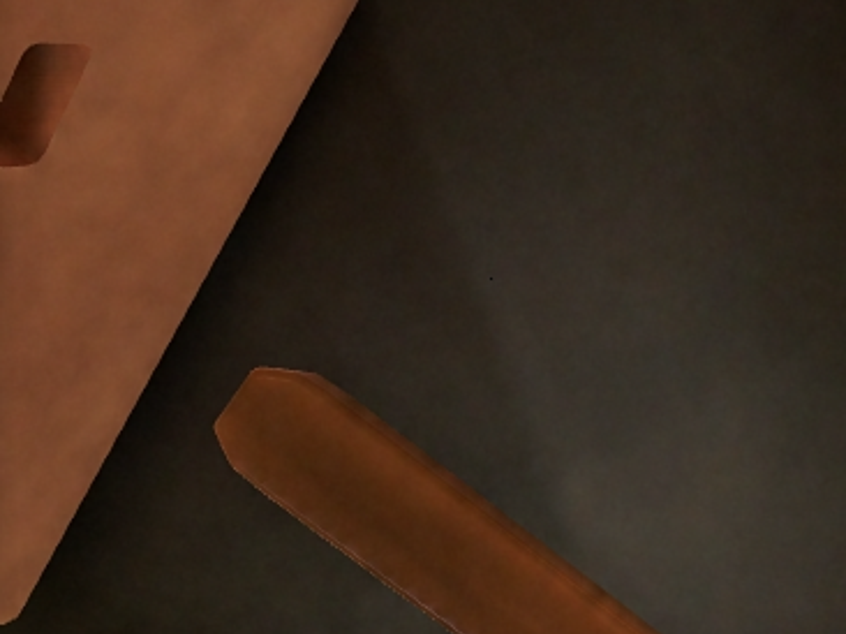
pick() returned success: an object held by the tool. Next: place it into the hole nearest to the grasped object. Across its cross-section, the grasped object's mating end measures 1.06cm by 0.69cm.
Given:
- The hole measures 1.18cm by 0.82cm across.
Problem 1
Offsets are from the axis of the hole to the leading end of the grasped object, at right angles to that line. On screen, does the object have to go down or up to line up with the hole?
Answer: Up
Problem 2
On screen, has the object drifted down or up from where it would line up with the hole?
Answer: Down
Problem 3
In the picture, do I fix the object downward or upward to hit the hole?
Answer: Fix it upward in the picture.
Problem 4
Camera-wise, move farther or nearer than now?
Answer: Nearer
